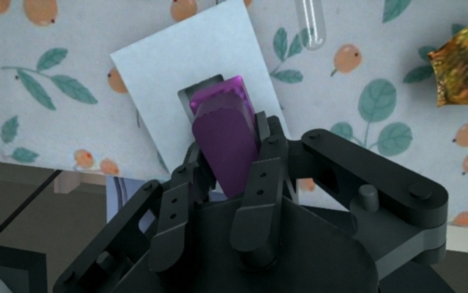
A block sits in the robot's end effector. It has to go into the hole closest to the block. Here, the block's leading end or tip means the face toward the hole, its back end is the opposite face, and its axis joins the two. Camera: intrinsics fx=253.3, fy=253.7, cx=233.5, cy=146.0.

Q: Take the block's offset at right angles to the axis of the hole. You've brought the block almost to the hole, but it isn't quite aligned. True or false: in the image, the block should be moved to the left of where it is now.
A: True

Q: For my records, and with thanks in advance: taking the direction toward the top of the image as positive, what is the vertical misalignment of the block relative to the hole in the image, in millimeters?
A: +2.2 mm

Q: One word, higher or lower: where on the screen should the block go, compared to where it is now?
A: lower

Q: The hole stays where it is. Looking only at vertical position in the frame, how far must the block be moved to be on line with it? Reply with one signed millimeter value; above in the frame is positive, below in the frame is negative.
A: -2.2 mm

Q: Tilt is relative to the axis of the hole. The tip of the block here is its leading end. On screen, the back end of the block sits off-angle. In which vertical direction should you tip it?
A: Up

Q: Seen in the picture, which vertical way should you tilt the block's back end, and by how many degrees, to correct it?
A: Up, 14°

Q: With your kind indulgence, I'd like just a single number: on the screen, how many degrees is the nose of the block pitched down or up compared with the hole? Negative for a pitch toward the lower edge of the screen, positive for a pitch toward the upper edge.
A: +14°
